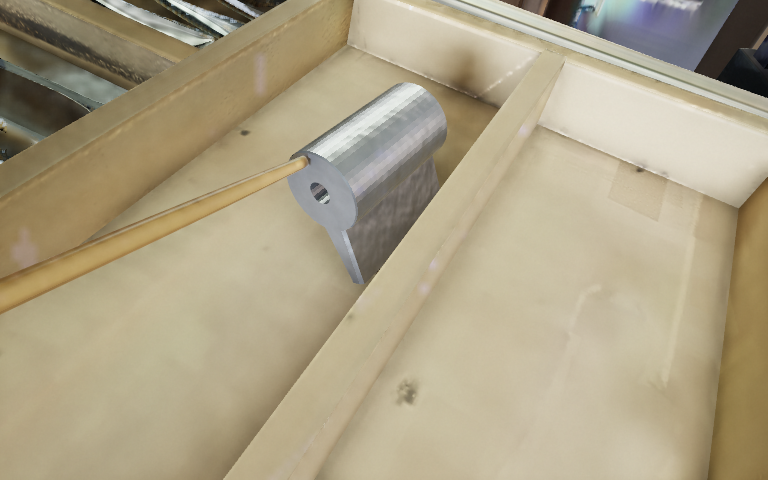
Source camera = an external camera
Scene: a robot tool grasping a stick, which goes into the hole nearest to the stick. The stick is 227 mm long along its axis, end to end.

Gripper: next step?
Swing the stick's rear end 9.9° toward the bottom of the picture and 2.7° toward the viewer, pivoting on its leading end. Shift the stick 9.3 mm toward the bottom of the picture and 5.0 mm away from the viewer. Then slide it straight in.

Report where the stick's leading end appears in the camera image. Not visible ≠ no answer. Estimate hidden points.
[304, 161]

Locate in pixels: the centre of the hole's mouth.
[319, 193]

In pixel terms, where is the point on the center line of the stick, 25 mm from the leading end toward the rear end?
[222, 197]

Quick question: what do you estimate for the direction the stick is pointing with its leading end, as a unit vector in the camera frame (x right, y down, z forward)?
[0.70, -0.43, 0.56]

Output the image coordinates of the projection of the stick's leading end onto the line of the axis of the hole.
[317, 195]

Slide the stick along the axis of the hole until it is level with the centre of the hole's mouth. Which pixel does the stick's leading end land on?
[307, 159]

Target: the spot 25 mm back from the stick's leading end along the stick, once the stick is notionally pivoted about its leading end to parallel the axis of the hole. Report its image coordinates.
[234, 211]

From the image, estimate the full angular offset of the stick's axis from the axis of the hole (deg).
10.3
